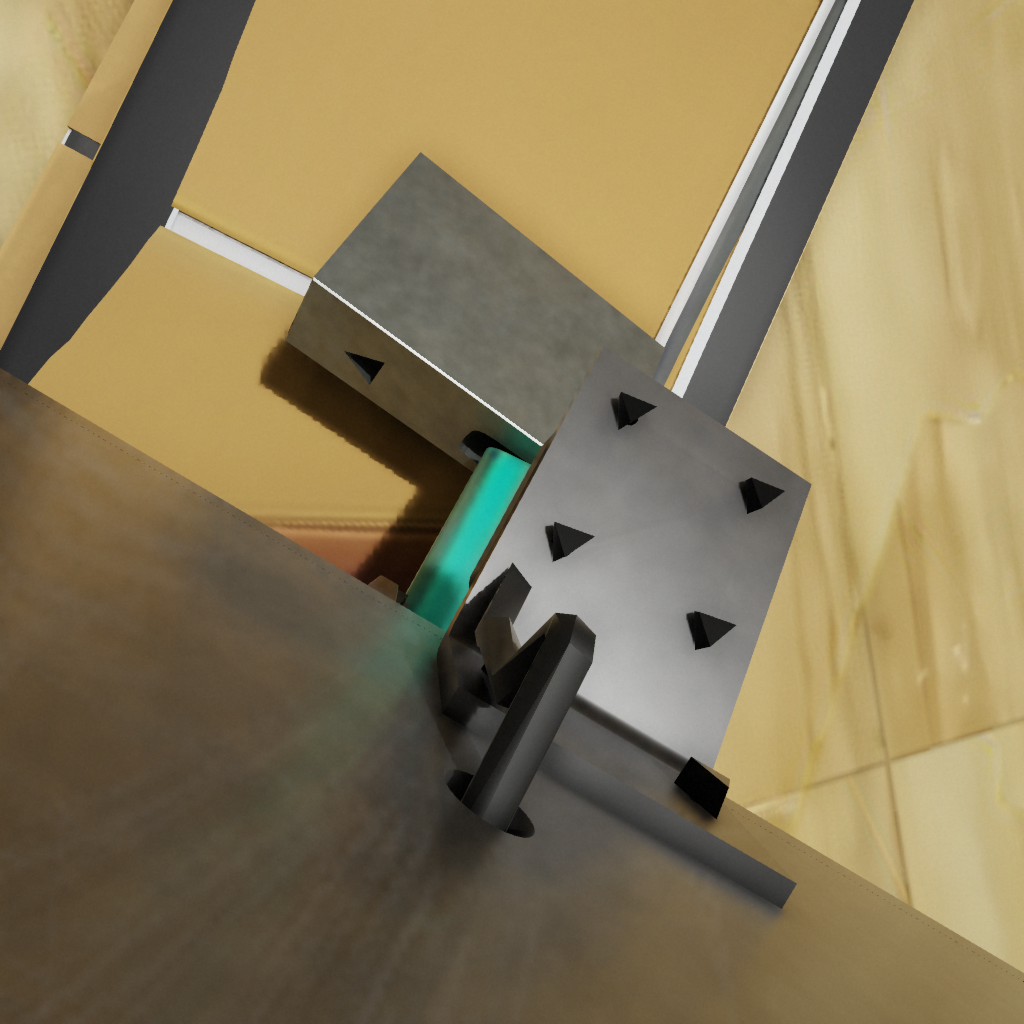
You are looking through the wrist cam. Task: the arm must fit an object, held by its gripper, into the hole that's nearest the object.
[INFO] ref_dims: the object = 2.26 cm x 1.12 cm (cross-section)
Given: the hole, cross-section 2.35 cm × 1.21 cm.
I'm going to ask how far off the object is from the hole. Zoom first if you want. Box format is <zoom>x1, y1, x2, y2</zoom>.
<zoom>380, 400, 660, 680</zoom>
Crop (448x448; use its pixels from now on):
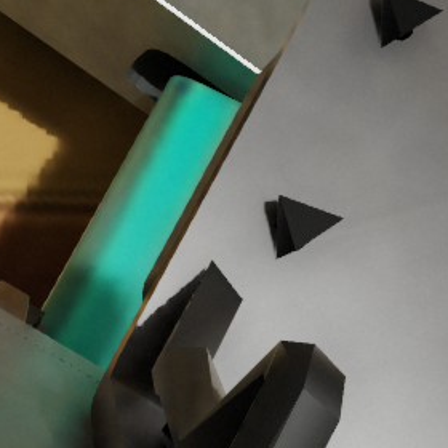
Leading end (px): (234, 115)
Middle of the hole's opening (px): (198, 103)
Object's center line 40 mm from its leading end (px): (127, 328)
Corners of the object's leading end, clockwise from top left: (180, 62), (309, 129), (286, 165), (163, 101)
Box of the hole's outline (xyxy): [126, 49, 271, 154]
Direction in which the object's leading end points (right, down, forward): [0.37, -0.74, 0.56]
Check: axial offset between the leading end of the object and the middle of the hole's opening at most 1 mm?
Yes
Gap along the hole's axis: 0.2 mm
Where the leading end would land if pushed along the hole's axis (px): (235, 114)
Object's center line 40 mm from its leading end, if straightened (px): (129, 330)
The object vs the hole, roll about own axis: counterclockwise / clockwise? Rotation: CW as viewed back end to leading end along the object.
Counterclockwise
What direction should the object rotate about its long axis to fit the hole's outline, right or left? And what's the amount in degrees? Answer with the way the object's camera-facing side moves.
Right, 14 degrees
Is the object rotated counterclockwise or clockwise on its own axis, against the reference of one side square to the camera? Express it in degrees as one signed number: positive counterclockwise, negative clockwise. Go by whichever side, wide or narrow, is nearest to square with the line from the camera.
-1
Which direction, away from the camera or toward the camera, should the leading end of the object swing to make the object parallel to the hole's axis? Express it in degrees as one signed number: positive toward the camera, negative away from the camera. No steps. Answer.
1
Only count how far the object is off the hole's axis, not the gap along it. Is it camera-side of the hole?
Yes.
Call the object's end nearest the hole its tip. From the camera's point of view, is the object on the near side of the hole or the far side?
The near side.
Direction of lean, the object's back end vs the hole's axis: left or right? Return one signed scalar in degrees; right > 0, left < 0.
-1
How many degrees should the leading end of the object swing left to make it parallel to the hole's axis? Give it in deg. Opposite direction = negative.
1
